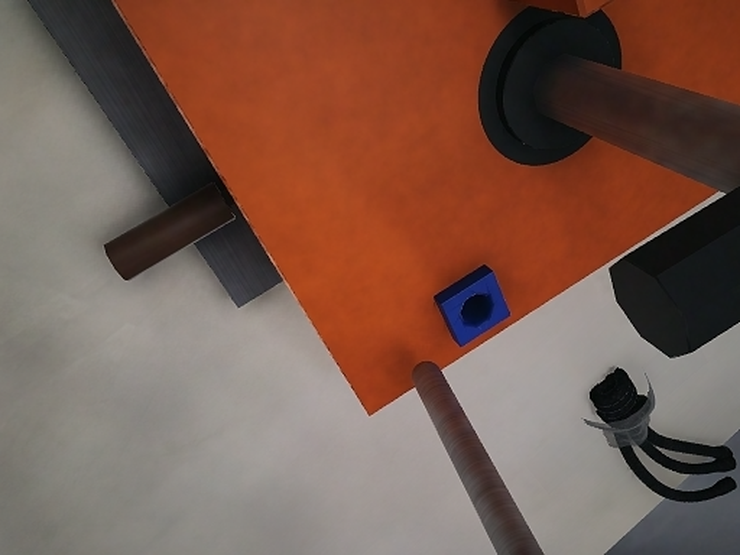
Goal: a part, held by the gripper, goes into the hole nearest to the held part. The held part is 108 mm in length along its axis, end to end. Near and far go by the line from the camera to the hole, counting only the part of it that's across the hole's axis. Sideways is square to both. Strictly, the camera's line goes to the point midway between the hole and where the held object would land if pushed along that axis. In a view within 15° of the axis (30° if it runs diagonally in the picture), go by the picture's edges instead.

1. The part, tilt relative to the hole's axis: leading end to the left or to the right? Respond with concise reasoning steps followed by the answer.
Leading end at (422,367)
50 mm back along its center line: (494,505)
If it were straight, that would be at (524,494)
The difference has a component of 29.0 px to the left
At about 4.8 px/mm, that's 29.0 / 4.8 = 6.0 mm
Its rear end leans asin(6.0 / 50) = 7° that way, so its leading end points to the right
Answer: right

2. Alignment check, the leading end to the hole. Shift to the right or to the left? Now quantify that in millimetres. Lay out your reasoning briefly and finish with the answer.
Leading end at (422,367), hole at (477,310)
Gap along the axis ≈ 5.5 mm
Pushed straight in, it lands at (413,356)
Its miss has a component of 78.2 px to the left
Scale that way ≈ 3.68 px/mm
Offset = 78.2 / 3.68 = 21.2 mm
Answer: right, 21.2 mm
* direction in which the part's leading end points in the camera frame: [-0.24, -0.47, 0.85]
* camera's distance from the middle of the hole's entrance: 20.3 cm
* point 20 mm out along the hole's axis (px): (516,347)
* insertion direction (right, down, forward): [-0.37, -0.43, 0.83]
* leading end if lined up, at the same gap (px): (487,320)
